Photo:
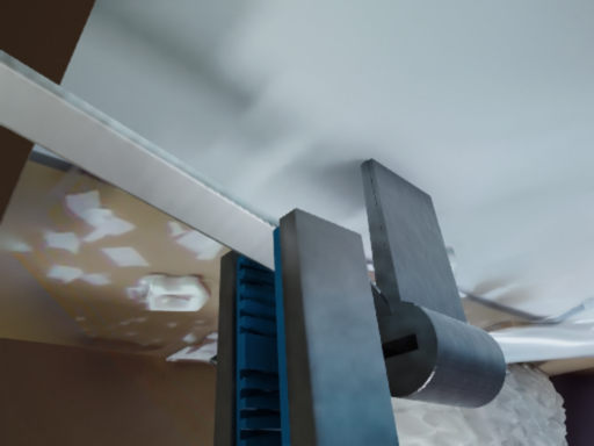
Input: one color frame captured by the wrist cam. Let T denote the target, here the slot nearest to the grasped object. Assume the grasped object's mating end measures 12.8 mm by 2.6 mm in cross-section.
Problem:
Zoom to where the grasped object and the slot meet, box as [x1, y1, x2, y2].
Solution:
[350, 260, 470, 380]
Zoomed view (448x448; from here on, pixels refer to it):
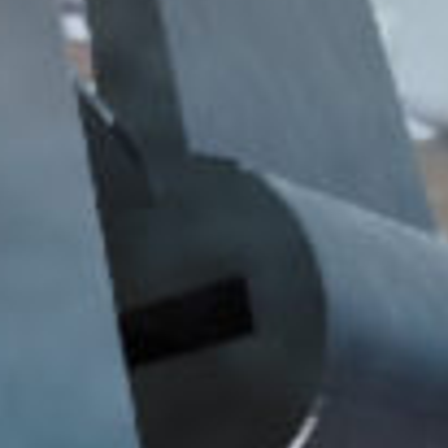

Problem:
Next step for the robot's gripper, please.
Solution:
Swing the grasped object's back end 9° down in the image and 7° toward the camera, pivoting on its leading end. Roll it 17° clockwise, as seen from its back end. Shift the grasped object 8.6 mm down in the image and 0.8 mm away from the camera. Then push it straight in.

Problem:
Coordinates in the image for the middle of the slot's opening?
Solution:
(172, 326)

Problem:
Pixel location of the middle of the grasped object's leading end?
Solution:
(159, 209)

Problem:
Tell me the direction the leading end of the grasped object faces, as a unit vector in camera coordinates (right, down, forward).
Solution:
[0.75, 0.47, 0.47]

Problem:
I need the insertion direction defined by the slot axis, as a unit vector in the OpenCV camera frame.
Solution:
[0.73, 0.32, 0.60]

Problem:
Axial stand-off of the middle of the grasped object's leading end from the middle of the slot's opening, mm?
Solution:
6.4 mm

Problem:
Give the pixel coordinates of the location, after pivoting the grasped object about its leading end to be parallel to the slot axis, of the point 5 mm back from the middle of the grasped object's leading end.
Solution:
(120, 196)

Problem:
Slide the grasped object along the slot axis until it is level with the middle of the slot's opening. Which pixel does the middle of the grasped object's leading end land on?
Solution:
(206, 224)
